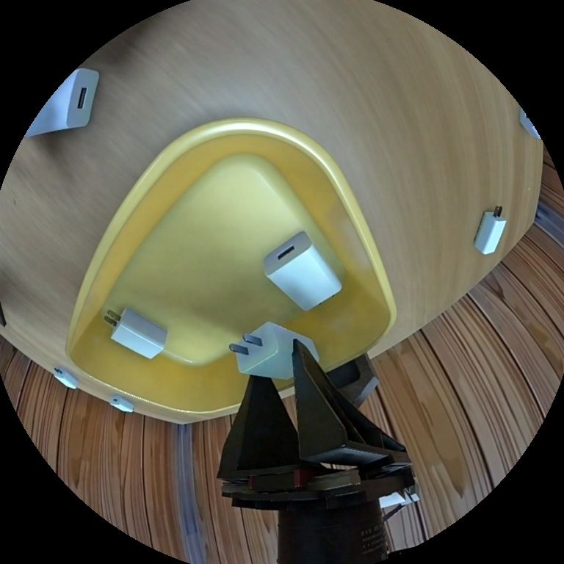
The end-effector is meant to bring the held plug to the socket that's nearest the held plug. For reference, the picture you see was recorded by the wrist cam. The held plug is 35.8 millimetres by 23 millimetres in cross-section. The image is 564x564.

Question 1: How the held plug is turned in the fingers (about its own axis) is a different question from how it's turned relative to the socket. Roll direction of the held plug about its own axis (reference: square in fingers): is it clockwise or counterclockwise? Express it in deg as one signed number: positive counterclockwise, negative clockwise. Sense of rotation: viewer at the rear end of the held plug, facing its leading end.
0
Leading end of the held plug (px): x=297, y=359
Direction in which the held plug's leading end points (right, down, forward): [0.62, 0.42, 0.66]
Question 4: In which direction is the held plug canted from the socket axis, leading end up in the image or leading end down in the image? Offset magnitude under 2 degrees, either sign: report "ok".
Up
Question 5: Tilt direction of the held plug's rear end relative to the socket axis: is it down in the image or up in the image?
Down
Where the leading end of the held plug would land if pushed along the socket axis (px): x=321, y=371
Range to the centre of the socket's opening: 19.7 cm
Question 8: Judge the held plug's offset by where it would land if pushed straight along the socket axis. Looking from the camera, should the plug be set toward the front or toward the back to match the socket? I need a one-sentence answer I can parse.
It should be set toward the front.
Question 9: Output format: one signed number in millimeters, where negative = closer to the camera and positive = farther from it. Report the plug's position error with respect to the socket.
15.4
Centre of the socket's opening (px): x=336, y=374
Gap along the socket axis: 44.9 mm
